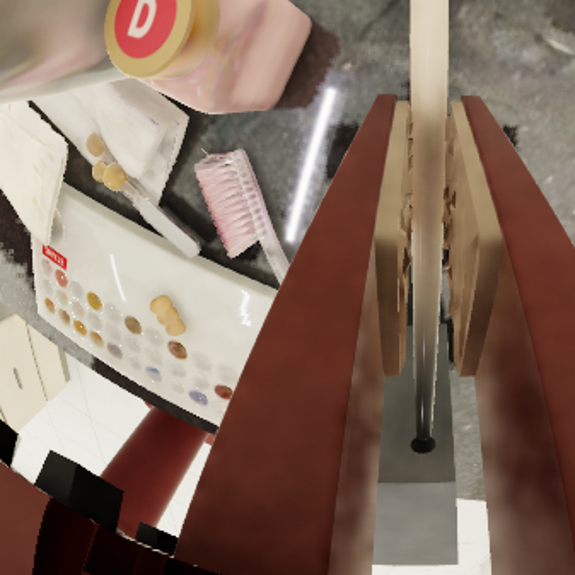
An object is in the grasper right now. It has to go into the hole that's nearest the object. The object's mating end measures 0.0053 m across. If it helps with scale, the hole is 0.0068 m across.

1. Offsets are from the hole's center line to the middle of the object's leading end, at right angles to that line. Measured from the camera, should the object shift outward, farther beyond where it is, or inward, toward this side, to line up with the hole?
Outward
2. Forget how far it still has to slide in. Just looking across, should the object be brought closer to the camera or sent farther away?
farther away
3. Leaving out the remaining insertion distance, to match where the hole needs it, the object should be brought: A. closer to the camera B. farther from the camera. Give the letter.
B
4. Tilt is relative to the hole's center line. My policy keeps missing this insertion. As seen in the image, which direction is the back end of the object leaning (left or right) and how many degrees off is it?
Right, 5 degrees
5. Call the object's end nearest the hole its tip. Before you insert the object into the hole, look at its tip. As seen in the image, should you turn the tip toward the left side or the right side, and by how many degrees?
The right side, 5 degrees
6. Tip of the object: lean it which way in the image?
Right
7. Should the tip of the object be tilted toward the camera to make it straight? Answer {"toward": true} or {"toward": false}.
{"toward": true}
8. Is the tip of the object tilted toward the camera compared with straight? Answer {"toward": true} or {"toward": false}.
{"toward": false}
